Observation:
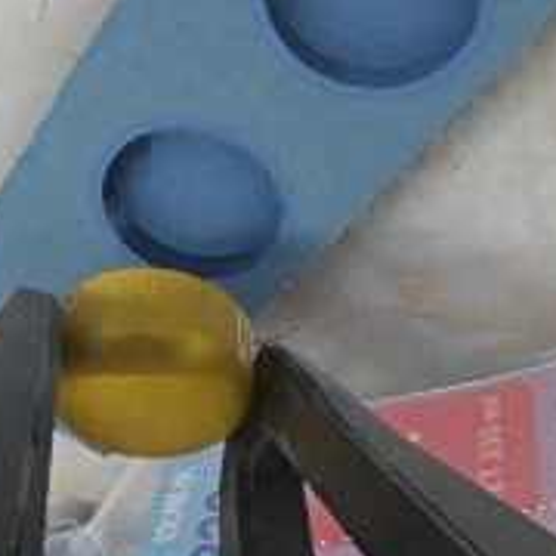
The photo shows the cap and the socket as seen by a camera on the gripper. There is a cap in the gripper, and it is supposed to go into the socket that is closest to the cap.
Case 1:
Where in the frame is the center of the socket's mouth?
[191, 208]
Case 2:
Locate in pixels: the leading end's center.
[150, 343]
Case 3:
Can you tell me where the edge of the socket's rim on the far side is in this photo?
[168, 272]
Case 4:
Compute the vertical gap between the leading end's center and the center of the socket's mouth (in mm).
31 mm
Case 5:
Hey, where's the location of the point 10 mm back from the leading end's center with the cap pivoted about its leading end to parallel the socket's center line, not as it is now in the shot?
[132, 393]
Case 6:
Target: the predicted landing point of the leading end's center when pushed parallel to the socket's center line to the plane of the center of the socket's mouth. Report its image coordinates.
[194, 219]
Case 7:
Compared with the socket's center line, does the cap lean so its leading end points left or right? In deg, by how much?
left, 11 degrees
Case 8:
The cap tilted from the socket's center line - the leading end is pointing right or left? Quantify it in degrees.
left, 11 degrees
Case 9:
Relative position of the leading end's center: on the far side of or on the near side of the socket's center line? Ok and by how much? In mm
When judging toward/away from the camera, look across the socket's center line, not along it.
far side, 2 mm
